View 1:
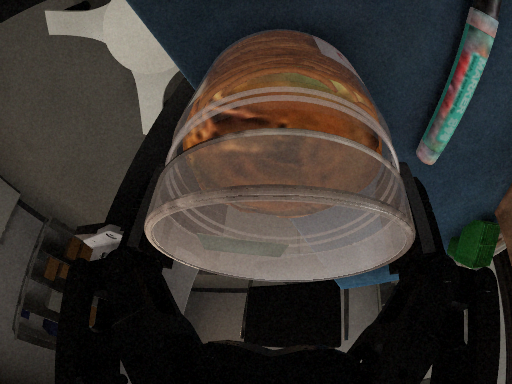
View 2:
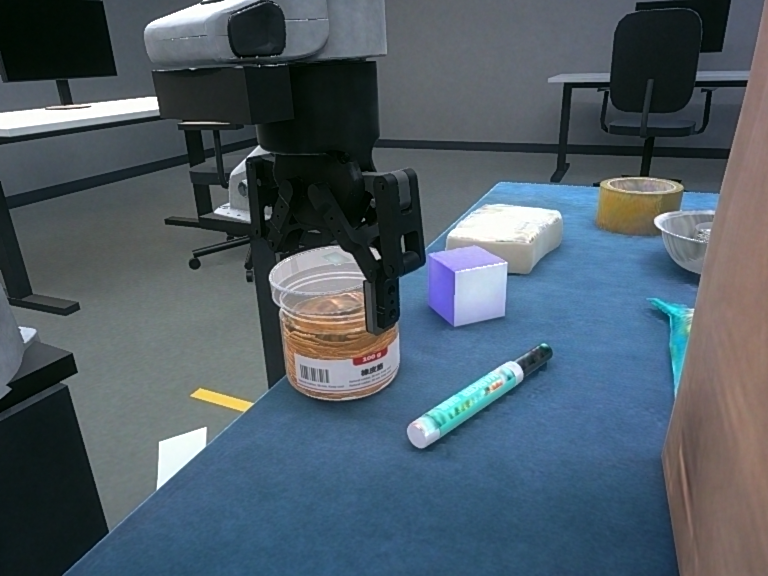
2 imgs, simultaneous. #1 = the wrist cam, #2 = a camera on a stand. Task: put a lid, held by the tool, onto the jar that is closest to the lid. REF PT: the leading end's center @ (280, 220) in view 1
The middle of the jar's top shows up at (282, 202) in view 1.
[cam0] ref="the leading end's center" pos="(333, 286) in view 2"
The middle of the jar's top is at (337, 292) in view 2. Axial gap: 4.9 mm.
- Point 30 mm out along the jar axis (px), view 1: (279, 292)
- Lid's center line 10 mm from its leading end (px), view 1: (279, 248)
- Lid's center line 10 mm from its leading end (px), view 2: (331, 273)
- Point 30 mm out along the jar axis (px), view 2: (335, 250)
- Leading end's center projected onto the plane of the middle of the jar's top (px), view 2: (333, 293)
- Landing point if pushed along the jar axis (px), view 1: (280, 207)
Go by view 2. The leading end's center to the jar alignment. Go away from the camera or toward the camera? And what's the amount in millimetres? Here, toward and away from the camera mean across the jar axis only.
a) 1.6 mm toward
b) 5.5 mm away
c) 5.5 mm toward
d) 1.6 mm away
d
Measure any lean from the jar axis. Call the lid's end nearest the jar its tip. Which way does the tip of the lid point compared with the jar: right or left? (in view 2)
Right
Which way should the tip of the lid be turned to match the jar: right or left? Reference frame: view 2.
Left
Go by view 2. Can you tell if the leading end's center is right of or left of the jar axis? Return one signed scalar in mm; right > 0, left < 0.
-2.9
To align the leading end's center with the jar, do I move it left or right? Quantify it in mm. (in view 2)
Right, 2.9 mm
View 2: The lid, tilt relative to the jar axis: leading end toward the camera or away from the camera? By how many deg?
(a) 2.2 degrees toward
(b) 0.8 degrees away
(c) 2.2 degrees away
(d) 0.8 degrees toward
c
